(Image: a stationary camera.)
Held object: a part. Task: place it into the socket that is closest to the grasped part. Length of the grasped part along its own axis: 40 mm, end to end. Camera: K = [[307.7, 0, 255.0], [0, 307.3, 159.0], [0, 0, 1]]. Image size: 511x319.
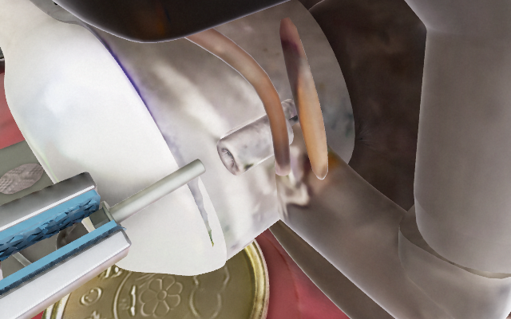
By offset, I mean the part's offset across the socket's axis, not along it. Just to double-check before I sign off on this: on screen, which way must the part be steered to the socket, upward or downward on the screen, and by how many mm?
Downward, 2.4 mm

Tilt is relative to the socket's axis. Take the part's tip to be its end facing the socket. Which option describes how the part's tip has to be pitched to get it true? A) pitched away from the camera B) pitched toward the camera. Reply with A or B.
A

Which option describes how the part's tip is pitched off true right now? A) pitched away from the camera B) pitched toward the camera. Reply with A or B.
B

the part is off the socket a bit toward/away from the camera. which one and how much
away, 7.5 mm

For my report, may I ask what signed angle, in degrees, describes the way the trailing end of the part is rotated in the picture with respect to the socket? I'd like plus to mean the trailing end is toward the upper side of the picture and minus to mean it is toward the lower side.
-1.8°

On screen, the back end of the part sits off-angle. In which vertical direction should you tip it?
Up
